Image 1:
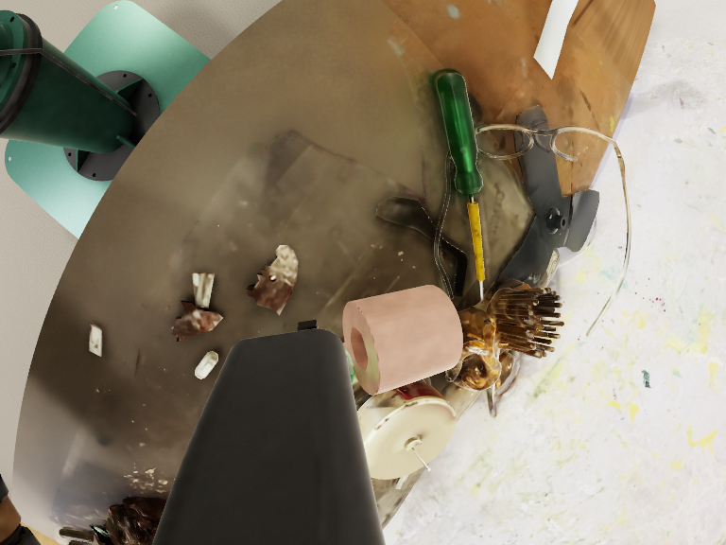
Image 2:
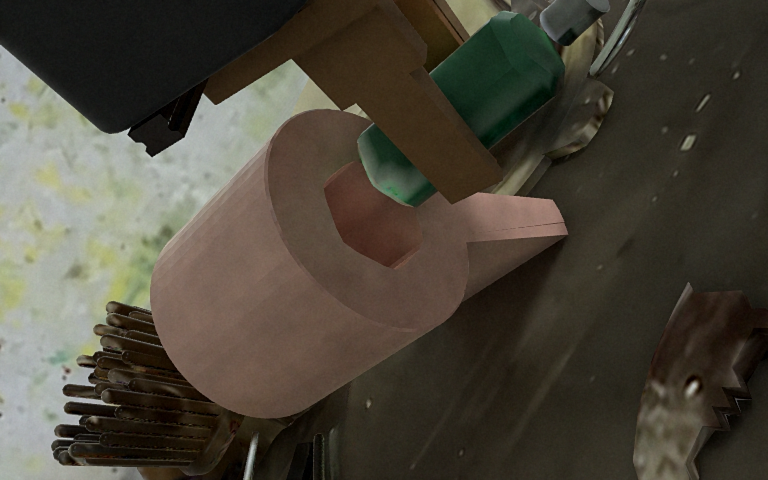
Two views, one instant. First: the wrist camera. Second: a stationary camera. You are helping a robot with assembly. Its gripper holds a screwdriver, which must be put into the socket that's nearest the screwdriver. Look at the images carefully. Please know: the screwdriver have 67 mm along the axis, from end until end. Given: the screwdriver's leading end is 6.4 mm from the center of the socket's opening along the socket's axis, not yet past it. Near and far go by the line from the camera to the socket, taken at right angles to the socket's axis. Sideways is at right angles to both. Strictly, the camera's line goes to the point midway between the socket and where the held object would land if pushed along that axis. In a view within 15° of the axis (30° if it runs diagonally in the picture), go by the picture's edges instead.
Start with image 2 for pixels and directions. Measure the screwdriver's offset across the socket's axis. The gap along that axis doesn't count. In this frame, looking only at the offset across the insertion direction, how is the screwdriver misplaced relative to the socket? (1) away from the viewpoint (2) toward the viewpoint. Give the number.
1
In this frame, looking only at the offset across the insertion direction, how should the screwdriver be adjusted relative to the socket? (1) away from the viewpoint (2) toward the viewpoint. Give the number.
2
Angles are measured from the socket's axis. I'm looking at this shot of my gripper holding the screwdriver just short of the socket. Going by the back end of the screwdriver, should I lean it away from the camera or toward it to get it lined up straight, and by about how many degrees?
Toward the camera, 5°
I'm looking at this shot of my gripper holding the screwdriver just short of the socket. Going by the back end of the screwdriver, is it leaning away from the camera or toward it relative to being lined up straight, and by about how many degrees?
Away from the camera, 5°
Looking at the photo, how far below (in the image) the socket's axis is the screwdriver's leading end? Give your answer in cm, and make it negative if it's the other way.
-0.59
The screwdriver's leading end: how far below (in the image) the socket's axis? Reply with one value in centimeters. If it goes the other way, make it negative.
-0.59
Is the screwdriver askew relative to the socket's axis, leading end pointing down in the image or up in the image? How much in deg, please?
0°
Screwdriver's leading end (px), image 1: (351, 363)
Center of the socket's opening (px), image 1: (358, 349)
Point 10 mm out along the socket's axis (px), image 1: (344, 352)
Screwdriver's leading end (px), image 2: (387, 172)
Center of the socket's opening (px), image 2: (375, 213)
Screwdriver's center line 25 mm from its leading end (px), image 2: (457, 112)
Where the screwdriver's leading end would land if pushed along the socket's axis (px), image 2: (372, 185)
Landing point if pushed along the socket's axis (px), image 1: (360, 361)
